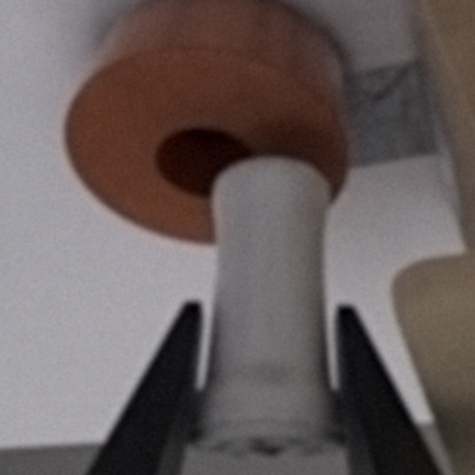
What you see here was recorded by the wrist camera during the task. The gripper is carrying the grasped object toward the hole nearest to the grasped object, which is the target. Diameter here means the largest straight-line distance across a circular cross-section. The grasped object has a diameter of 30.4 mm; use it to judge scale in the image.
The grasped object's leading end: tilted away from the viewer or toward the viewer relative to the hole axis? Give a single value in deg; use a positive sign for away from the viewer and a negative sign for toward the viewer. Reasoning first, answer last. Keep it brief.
Leading end at (271, 187)
50 mm back along its center line: (267, 414)
If it were straight, that would be at (258, 401)
The difference has a component of 15.0 px away from the viewer
At about 2.07 px/mm, that's 15.0 / 2.07 = 7.2 mm
Its tail end leans asin(7.2 / 50) = 8° that way, so its leading end points toward the viewer
Answer: -8
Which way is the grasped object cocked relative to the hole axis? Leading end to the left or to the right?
left
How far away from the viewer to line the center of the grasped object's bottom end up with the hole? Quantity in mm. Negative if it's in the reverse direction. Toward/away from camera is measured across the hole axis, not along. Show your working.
Leading end at (271, 187), hole at (206, 165)
Gap along the axis ≈ 14.8 mm
Pushed straight in, it lands at (274, 147)
Its miss has a component of 26.0 px toward the viewer
Scale that way ≈ 2.31 px/mm
Offset = 26.0 / 2.31 = 11.3 mm
Answer: +11.3
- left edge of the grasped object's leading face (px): (215, 183)
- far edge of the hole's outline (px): (204, 198)
